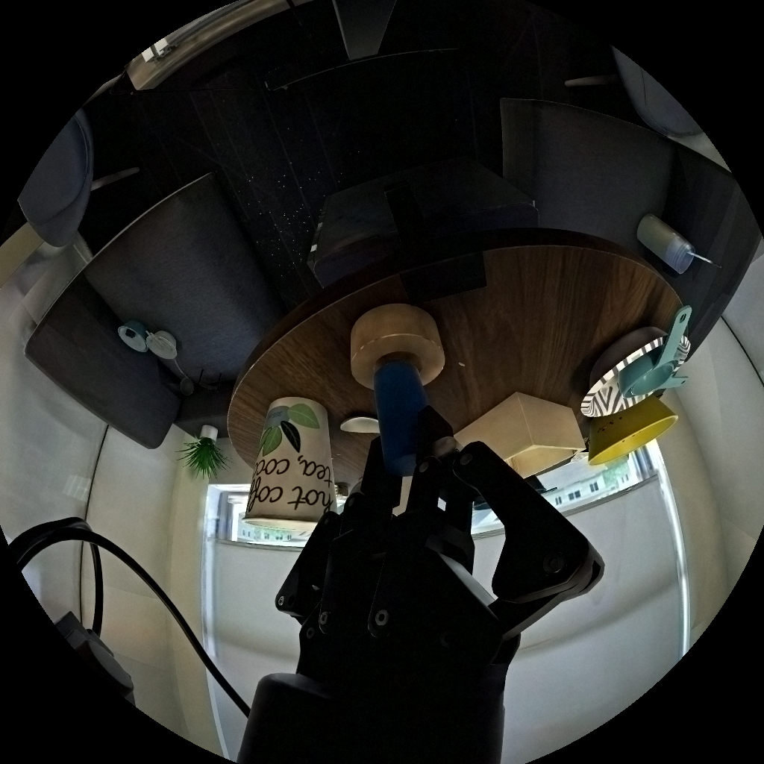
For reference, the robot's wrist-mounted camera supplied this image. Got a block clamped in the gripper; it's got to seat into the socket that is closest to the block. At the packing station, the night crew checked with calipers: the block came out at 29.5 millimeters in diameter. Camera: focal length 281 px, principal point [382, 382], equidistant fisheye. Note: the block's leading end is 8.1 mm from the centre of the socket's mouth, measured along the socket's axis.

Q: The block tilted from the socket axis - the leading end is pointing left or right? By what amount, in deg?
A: 4.1° left

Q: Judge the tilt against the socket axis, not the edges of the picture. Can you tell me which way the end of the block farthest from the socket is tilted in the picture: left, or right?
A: Right

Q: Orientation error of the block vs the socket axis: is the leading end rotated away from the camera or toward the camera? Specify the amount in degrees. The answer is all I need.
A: 5.9° away

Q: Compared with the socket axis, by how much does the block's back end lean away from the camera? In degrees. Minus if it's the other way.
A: -5.9

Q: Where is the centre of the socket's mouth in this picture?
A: [398, 367]

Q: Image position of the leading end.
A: [396, 378]

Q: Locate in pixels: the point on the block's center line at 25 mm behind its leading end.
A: [402, 410]

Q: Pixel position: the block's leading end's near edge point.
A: [393, 361]

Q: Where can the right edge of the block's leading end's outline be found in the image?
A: [419, 374]

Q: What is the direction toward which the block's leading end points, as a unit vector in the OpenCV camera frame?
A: [-0.12, -0.75, 0.65]

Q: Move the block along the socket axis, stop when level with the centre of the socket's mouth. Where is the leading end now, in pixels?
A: [394, 367]

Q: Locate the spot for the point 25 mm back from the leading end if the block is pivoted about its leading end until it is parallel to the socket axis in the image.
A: [400, 413]
